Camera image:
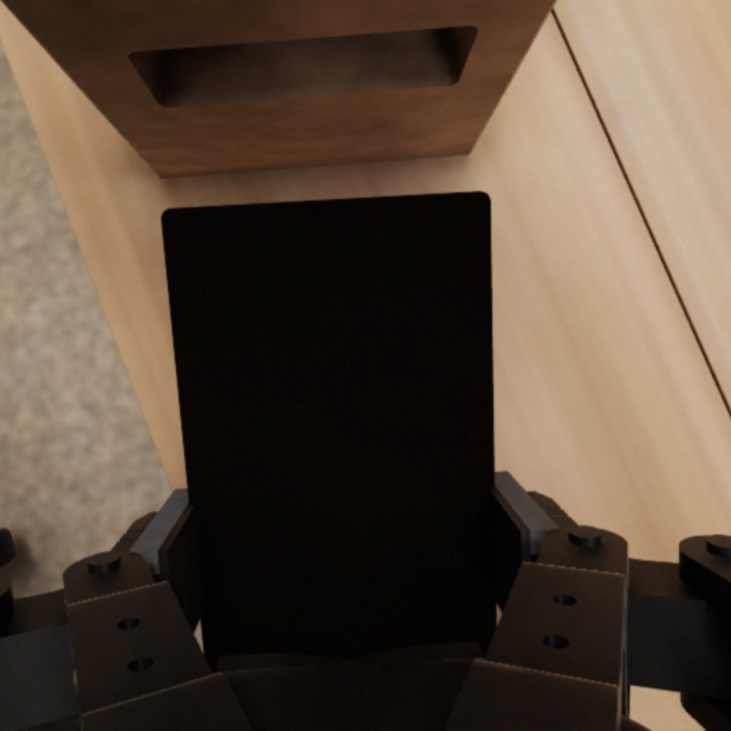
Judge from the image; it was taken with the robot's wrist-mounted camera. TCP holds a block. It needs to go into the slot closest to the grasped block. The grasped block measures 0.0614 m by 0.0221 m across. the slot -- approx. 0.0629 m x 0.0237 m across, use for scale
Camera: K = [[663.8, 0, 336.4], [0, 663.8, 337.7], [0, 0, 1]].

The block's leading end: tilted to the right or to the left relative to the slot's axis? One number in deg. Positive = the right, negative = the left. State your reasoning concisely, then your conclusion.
Leading end at [325, 201]
50 mm back along its center line: [339, 441]
If it were straight, that would be at [345, 454]
The difference has a component of 4.8 px to the left
At about 4.93 px/mm, that's 4.8 / 4.93 = 1.0 mm
Its back end leans asin(1.0 / 50) = 1° that way, so its leading end points to the right
Answer: 1

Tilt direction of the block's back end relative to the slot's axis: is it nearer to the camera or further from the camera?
further

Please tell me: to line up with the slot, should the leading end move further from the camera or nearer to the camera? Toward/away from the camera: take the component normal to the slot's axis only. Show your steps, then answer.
Leading end at [325, 201], slot at [306, 70]
Gap along the axis ≈ 24.7 mm
Pushed straight in, it lands at [316, 80]
Its miss has a component of 11.1 px further from the camera
Scale that way ≈ 2.35 px/mm
Offset = 11.1 / 2.35 = 4.7 mm
Answer: nearer

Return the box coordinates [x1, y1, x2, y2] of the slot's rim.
[125, 24, 480, 108]

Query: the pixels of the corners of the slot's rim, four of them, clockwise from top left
[125, 52], [480, 24], [457, 85], [161, 108]

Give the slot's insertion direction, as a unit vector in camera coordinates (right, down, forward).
[-0.08, -0.99, 0.07]

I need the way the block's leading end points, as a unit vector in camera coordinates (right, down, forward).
[-0.05, -0.98, -0.17]
